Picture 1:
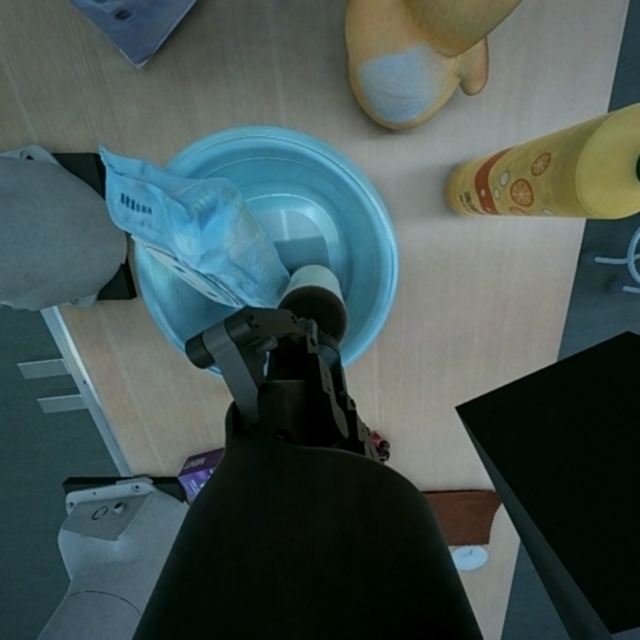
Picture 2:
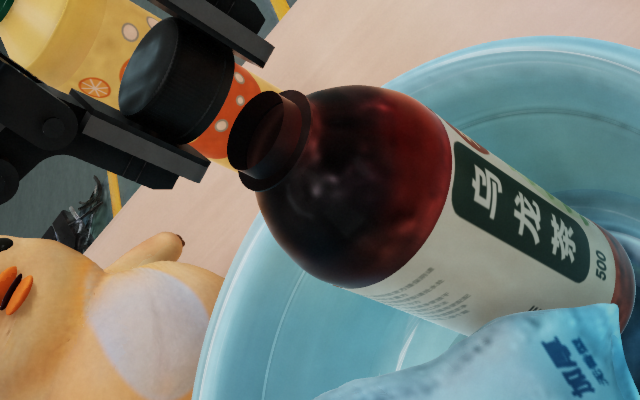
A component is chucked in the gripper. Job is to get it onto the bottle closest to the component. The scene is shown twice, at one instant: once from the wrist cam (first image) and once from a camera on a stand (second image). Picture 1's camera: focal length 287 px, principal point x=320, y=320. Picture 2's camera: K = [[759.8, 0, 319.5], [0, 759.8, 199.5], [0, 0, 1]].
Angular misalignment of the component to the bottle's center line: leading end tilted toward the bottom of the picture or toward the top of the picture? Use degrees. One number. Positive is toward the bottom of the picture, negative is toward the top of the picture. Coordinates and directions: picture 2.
1
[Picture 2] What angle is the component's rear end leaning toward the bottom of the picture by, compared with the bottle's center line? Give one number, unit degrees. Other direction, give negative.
-1
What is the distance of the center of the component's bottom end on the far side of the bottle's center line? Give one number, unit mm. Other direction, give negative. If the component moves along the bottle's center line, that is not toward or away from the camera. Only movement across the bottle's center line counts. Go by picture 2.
6.4
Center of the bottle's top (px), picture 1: x=309, y=340
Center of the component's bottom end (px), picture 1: x=317, y=352
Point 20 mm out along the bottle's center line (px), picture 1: x=308, y=352
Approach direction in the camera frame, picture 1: [0.01, -0.35, 0.94]
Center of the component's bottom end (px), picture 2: x=200, y=94
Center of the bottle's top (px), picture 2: x=272, y=139
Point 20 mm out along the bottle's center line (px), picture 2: x=218, y=111
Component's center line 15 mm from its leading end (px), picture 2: x=155, y=69
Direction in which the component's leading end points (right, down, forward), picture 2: [0.72, 0.36, 0.60]
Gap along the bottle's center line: 23.8 mm
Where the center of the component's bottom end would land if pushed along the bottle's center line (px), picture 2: x=264, y=128
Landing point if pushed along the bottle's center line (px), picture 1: x=318, y=338
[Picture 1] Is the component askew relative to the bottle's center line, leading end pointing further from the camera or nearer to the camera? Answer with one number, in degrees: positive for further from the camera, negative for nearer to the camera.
1
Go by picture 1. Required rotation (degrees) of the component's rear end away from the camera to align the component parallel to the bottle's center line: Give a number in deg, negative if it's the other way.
1
